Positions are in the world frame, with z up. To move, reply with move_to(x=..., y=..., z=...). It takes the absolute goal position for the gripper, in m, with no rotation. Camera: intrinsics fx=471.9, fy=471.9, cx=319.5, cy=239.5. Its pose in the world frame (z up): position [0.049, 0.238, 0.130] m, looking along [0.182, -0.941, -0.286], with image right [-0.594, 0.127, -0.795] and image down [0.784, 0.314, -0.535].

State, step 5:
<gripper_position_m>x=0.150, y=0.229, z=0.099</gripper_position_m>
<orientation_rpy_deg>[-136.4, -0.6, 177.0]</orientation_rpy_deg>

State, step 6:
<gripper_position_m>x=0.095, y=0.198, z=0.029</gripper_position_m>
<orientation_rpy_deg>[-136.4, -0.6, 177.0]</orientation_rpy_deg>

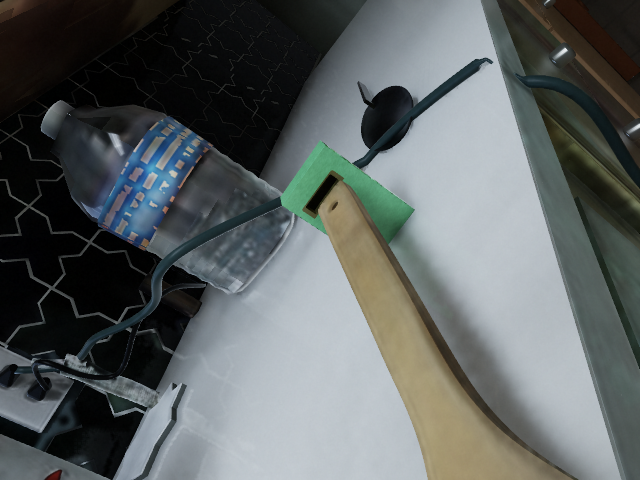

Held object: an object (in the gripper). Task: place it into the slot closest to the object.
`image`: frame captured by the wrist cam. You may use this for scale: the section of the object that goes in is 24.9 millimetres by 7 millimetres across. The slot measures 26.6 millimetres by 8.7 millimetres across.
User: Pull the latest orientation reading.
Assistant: [-136.4, -0.6, 177.0]
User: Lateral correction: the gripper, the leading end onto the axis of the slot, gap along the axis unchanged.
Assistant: move_to(x=0.098, y=0.198, z=0.033)
